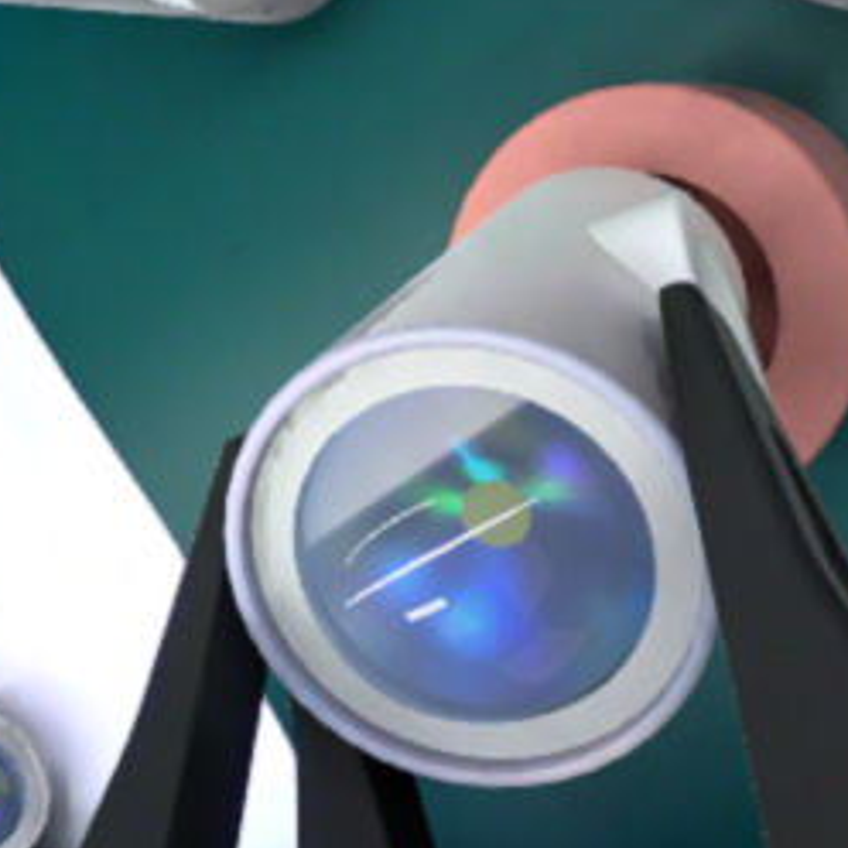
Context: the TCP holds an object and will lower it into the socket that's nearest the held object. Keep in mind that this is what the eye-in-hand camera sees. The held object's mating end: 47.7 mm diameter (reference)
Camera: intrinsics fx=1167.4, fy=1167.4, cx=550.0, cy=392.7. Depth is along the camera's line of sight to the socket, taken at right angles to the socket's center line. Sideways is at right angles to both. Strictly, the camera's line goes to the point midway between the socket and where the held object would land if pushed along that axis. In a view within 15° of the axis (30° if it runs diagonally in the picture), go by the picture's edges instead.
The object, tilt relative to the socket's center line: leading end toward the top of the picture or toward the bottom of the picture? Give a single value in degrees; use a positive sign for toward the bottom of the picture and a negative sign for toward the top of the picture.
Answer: -10

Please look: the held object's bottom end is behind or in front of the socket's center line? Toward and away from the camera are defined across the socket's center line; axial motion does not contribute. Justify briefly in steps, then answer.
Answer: Leading end at (604, 308), socket at (641, 312)
Gap along the axis ≈ 10.2 mm
Pushed straight in, it lands at (622, 298)
Its miss has a component of 9.0 px away from the viewer
Scale that way ≈ 5.33 px/mm
Offset = 9.0 / 5.33 = 1.7 mm
Answer: behind

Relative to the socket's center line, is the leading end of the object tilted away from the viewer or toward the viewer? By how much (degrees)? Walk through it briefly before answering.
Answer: Leading end at (604, 308)
50 mm back along its center line: (551, 407)
If it were straight, that would be at (479, 374)
The difference has a component of 42.8 px toward the viewer
At about 6.84 px/mm, that's 42.8 / 6.84 = 6.3 mm
Its back end leans asin(6.3 / 50) = 7° that way, so its leading end points away from the viewer
Answer: away, 7°

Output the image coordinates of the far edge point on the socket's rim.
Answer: (532, 373)

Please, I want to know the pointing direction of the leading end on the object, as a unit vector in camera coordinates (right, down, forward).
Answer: [0.18, -0.33, 0.93]

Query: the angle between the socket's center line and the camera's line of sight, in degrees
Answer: 20°

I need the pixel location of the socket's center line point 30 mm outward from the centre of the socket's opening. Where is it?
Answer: (583, 347)

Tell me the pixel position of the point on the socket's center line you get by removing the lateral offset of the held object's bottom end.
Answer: (623, 323)

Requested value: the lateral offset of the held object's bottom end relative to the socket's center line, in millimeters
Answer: 4.2 mm
